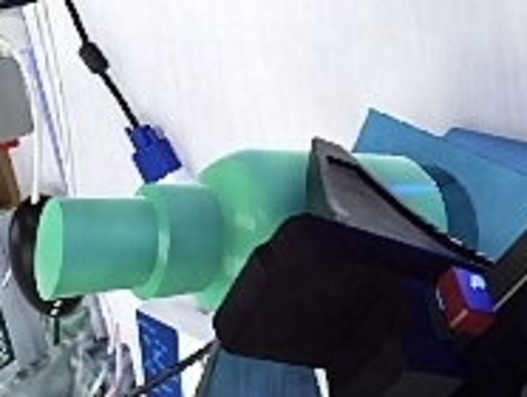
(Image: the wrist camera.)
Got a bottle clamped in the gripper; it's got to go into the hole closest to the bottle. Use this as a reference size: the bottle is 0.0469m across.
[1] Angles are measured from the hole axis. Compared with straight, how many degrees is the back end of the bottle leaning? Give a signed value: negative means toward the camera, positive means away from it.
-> +3°
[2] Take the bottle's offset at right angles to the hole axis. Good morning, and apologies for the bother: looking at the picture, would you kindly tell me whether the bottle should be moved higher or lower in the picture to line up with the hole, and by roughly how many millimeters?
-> Lower, by 3.1 mm
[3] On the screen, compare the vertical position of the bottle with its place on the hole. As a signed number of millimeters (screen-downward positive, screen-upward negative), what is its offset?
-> -3.1 mm
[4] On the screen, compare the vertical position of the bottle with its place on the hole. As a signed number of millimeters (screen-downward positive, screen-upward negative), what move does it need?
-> +3.1 mm
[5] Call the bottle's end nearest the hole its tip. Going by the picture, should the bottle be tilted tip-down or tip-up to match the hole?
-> tip-down
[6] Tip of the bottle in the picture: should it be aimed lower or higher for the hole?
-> lower
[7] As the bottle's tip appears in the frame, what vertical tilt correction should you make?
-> Tip tilted down
